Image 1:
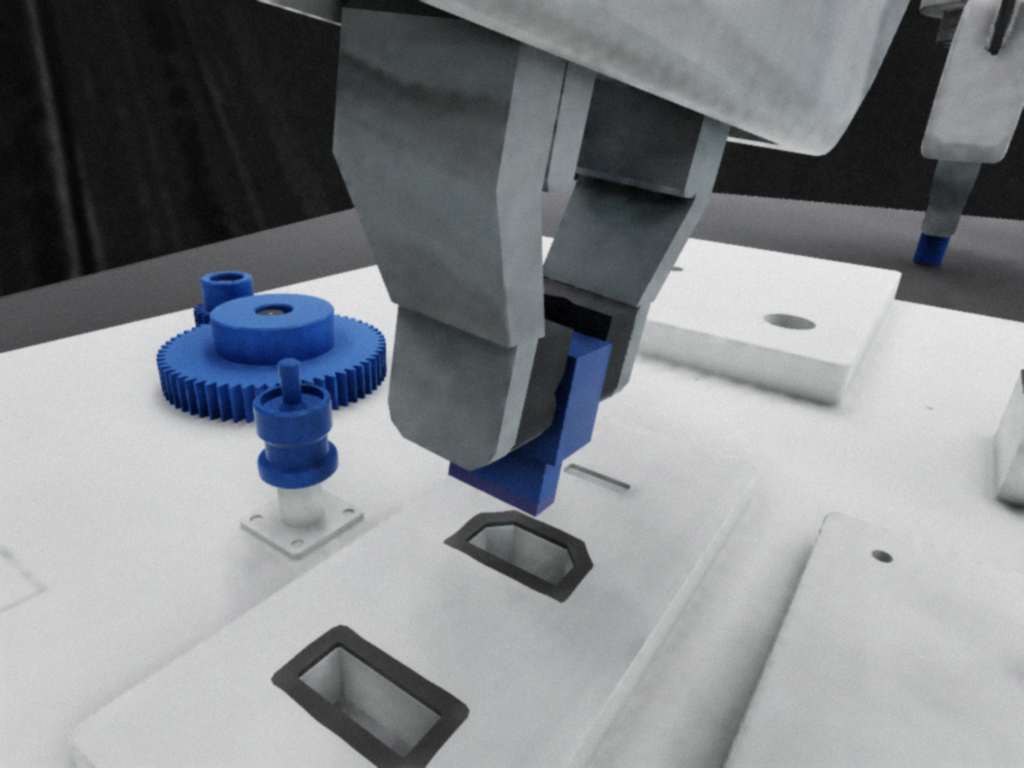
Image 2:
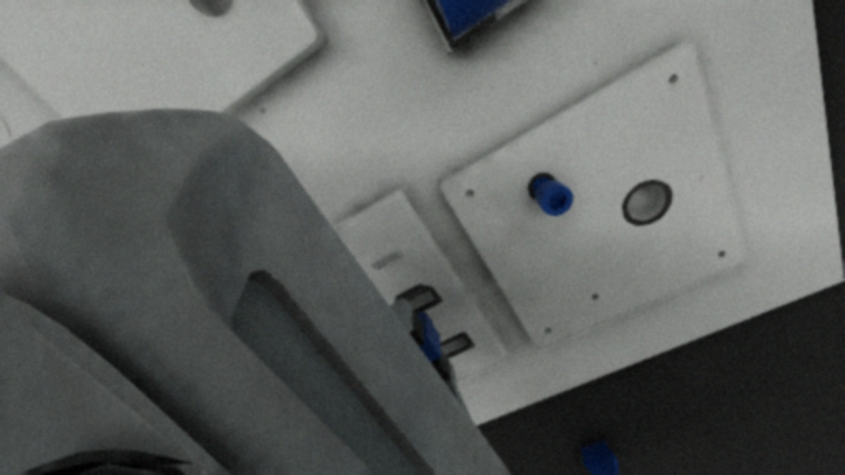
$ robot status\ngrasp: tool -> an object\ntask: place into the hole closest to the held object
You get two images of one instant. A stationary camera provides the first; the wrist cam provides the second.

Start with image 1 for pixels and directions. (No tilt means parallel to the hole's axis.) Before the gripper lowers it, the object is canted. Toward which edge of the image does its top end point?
Right
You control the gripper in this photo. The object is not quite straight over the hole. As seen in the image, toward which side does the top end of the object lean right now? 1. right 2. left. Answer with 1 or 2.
1
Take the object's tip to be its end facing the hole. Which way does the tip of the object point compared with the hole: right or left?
Left
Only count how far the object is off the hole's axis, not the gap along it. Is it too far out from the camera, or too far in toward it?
Too far in toward the camera, 1.3 mm.
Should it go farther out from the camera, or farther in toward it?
Farther out from the camera, 1.3 mm.
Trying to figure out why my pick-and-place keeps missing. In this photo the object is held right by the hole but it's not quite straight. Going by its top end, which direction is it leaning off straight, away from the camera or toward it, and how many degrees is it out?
Away from the camera, 4°
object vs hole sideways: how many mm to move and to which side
4.1 mm, right
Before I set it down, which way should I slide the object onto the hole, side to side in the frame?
Right
